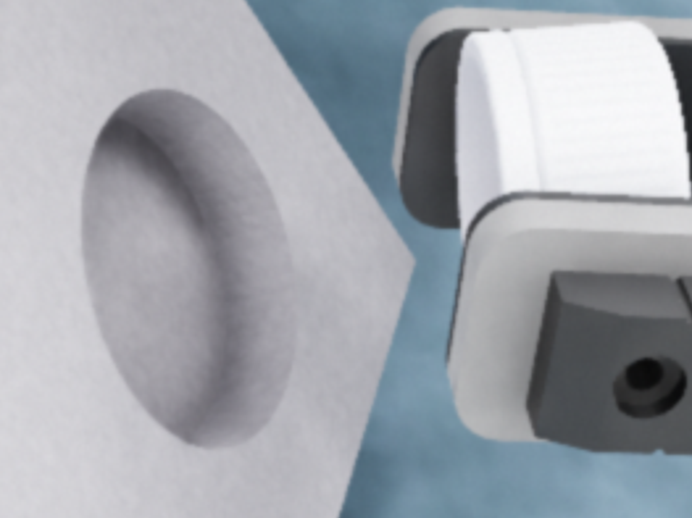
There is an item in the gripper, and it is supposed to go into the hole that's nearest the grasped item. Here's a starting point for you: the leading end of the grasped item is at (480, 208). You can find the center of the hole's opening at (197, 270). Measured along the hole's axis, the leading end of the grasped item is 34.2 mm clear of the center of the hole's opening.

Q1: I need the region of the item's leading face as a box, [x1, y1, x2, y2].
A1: [455, 34, 508, 378]
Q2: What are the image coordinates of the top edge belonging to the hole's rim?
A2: (157, 88)
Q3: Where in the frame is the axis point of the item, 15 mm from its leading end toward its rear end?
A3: (632, 194)
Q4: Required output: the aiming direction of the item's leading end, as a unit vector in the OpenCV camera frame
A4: [-0.99, 0.10, -0.04]
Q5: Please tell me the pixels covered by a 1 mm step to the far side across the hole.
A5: 5.3
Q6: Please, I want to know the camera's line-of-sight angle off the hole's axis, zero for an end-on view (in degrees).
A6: 55.6°
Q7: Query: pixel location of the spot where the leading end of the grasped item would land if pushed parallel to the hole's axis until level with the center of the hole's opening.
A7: (196, 270)
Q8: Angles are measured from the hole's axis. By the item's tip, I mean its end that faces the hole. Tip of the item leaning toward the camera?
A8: Yes
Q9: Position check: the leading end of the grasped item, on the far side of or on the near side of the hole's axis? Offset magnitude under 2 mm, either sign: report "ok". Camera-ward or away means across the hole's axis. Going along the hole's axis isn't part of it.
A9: ok
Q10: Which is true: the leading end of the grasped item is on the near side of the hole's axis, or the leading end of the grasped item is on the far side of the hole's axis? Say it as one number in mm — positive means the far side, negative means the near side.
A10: 0
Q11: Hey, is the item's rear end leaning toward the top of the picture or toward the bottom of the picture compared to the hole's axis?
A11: Down
